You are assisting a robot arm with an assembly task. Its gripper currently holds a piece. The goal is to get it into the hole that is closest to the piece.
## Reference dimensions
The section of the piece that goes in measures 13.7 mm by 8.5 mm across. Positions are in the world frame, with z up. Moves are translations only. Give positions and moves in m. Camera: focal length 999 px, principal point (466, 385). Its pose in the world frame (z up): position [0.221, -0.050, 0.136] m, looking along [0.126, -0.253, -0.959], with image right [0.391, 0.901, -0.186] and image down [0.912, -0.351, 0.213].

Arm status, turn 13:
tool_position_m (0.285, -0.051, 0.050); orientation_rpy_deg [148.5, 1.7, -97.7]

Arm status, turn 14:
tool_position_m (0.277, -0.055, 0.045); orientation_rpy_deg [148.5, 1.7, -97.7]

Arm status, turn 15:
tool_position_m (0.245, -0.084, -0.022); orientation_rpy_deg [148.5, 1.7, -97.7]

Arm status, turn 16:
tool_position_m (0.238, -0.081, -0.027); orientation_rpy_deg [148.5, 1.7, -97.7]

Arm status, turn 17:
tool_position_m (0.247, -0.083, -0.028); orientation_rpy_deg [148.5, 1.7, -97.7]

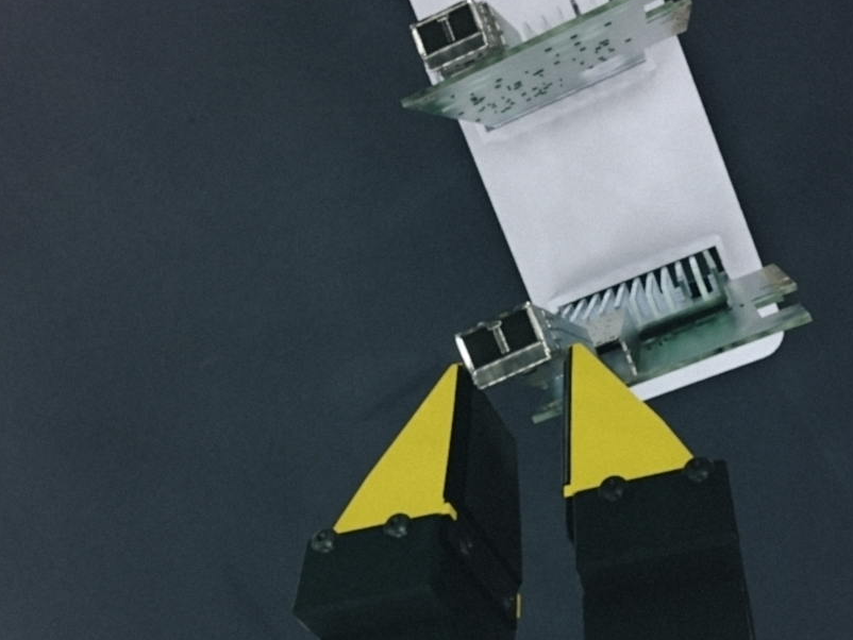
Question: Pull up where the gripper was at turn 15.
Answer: (0.245, -0.084, -0.022)
